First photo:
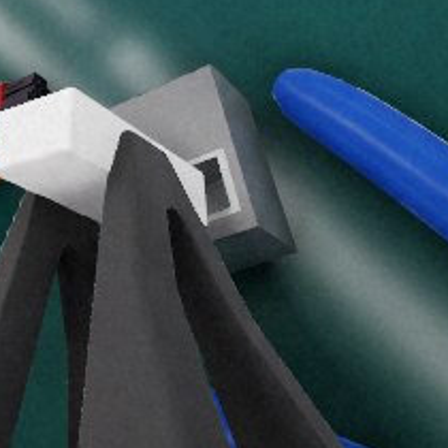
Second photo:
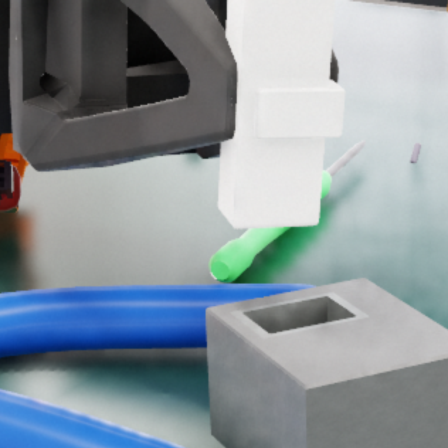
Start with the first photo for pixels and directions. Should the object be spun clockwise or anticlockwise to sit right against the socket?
anticlockwise

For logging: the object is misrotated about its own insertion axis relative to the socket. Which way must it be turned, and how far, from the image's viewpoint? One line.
counterclockwise 9 degrees

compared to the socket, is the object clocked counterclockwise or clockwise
clockwise

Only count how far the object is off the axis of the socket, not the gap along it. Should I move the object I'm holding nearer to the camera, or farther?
I should move it farther.

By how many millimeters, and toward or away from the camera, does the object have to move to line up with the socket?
8 mm away from the camera.

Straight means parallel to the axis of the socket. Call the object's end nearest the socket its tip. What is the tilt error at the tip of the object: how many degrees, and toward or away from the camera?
5° toward the camera

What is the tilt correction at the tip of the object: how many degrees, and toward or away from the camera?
5° away from the camera

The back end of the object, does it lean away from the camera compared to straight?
Yes

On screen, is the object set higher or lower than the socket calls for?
lower

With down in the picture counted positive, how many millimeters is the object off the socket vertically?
5 mm

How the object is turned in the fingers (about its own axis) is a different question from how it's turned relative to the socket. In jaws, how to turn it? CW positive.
-8°

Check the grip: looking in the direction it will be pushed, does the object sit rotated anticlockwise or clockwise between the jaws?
It sits rotated clockwise between the jaws.

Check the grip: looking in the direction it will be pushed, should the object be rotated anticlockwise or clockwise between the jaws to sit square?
It should be rotated anticlockwise between the jaws.
